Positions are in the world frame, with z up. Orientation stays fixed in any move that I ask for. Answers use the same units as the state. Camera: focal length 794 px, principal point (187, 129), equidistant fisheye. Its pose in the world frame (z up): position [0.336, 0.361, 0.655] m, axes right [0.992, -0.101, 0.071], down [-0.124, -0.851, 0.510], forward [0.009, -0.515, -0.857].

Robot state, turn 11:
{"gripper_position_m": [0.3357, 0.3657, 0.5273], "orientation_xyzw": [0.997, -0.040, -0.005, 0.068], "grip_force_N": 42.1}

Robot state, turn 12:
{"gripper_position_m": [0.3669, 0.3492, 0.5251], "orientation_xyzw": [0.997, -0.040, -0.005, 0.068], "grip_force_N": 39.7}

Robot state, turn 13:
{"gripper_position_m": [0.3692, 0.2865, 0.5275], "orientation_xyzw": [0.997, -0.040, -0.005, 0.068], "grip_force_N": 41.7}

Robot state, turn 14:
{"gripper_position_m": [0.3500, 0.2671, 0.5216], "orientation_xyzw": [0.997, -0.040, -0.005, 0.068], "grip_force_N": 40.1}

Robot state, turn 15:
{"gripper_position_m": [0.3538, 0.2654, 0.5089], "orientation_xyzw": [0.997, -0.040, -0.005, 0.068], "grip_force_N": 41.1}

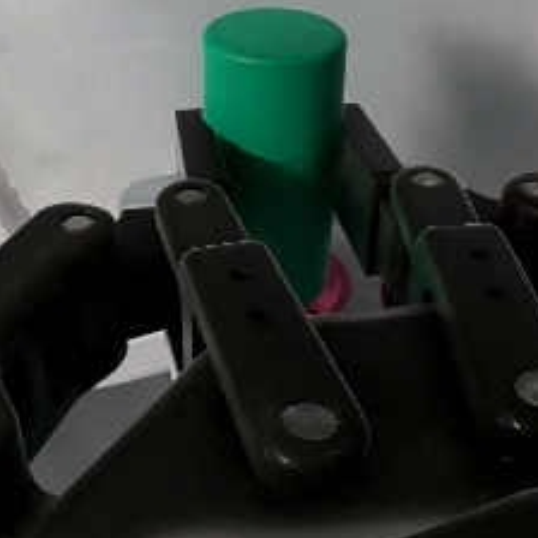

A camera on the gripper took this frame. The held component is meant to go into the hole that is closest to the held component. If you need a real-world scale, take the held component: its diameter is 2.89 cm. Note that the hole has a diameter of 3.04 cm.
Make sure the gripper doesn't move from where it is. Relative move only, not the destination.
[0.0000, 0.0000, 0.0000]
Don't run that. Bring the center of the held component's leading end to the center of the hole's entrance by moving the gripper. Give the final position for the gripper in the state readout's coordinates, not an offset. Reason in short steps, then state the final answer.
Now at [0.3538, 0.2654, 0.5089]
Move by [0.0022, -0.0028, 0.0003]
x: 0.3538 + 0.0022 = 0.3560
y: 0.2654 - 0.0028 = 0.2626
z: 0.5089 + 0.0003 = 0.5092
So: [0.3560, 0.2626, 0.5092]
